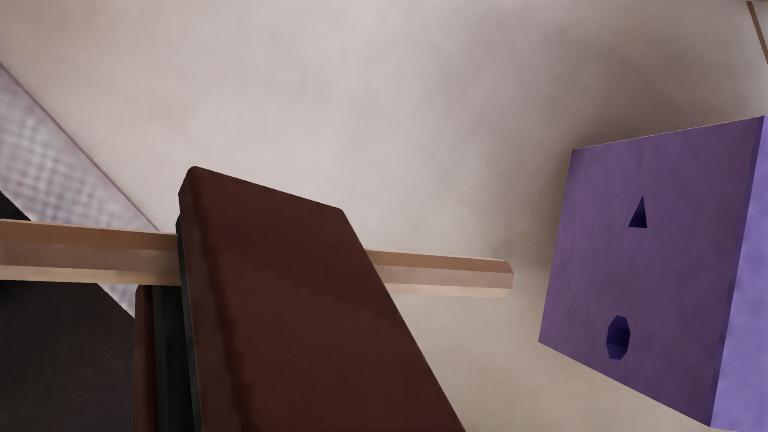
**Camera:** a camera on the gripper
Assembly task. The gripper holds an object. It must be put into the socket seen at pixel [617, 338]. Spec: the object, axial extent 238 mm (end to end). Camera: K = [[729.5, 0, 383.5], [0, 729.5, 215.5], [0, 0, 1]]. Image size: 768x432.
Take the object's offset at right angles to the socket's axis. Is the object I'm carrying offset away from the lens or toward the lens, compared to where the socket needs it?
It's offset toward the lens.
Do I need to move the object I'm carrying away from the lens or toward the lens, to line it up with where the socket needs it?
I need to move it away from the lens.
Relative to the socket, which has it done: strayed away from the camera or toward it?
toward
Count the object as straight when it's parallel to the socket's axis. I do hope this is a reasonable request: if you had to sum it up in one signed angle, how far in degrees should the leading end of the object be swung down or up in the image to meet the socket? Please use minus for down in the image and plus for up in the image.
-5°
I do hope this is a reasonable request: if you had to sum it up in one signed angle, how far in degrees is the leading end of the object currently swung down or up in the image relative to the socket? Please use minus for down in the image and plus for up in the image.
+5°
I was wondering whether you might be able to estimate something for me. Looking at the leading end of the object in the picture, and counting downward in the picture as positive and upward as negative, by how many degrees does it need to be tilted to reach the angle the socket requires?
+5°
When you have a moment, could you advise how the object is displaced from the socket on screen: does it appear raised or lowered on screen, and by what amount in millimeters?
Raised, 7.1 mm
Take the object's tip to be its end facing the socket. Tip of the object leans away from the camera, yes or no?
Yes
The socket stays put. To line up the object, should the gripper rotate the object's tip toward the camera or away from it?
Rotate the tip 32° toward the camera.
